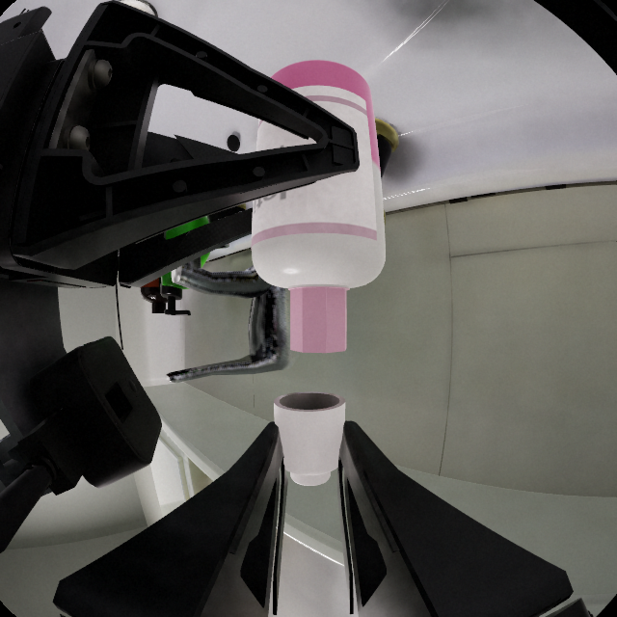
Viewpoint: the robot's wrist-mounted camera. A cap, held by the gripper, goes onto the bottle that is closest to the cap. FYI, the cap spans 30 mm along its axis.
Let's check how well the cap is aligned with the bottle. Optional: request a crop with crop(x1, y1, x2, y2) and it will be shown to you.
crop(210, 310, 390, 490)
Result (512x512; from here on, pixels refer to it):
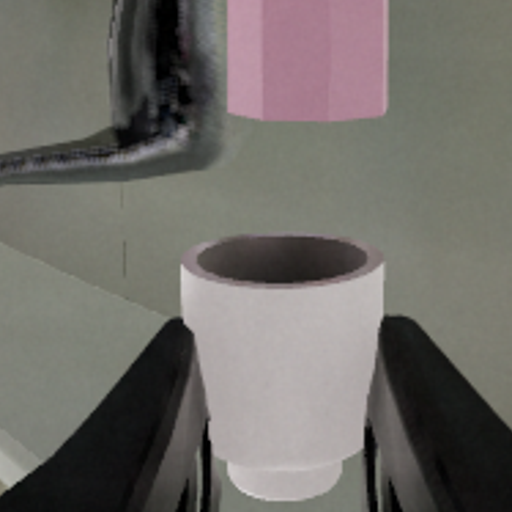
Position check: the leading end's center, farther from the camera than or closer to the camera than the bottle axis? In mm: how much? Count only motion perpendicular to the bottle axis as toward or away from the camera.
Unclear from this view: probably between 9.0 mm closer and 2.0 mm farther. I'd look again from closer, or from another side.
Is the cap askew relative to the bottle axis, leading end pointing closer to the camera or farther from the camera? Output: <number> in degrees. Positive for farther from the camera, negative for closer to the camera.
+1
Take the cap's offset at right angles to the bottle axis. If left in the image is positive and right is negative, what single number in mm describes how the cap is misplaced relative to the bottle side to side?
+3.2 mm
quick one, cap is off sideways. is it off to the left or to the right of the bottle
to the left
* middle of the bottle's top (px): (309, 111)
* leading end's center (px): (282, 257)
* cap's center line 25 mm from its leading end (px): (284, 445)
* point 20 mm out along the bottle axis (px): (309, 279)
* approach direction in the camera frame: [-0.01, -1.00, 0.02]
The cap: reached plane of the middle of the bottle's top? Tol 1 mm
no
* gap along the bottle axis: 17.1 mm
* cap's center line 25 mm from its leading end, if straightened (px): (283, 443)
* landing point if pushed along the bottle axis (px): (281, 111)
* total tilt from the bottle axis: 1 deg
